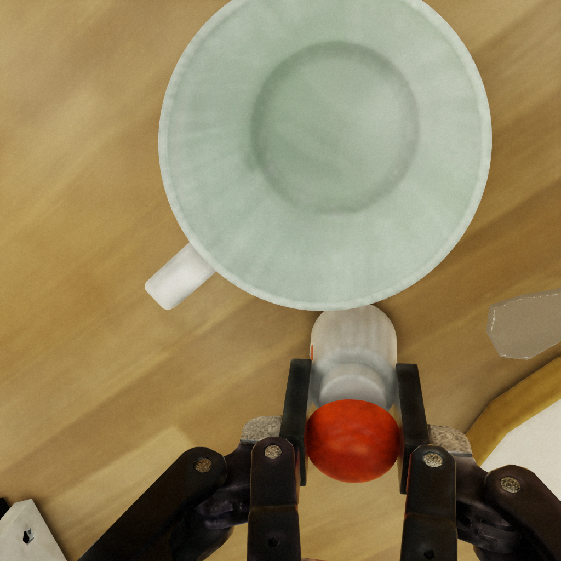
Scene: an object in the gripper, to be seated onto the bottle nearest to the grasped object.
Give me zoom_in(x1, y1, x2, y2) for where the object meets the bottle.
zoom_in(270, 350, 430, 510)
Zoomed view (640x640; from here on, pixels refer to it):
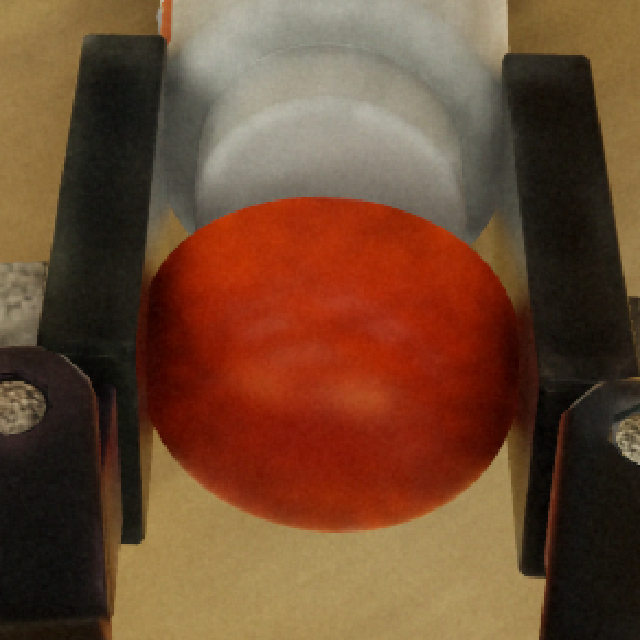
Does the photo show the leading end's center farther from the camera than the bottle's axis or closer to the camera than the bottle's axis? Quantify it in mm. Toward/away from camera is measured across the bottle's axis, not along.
farther, 6 mm
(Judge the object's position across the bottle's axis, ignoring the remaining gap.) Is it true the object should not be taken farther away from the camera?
Yes
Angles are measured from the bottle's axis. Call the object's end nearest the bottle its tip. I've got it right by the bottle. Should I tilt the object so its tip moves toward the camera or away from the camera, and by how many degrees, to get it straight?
Tip away from the camera, 13°
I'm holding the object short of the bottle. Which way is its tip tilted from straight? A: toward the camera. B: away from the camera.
A
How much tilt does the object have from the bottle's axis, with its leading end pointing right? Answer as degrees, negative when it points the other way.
0
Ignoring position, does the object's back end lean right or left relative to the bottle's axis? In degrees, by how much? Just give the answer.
0°
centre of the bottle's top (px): (328, 222)
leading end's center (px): (327, 331)
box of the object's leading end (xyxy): [140, 193, 518, 459]
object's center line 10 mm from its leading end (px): (327, 432)
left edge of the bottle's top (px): (190, 215)
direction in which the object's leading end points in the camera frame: [0.11, -0.52, 0.85]
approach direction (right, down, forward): [0.13, -0.32, 0.94]
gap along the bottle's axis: 6 mm
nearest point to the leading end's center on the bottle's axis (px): (327, 261)
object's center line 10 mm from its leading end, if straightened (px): (326, 409)
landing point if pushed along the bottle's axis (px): (328, 290)
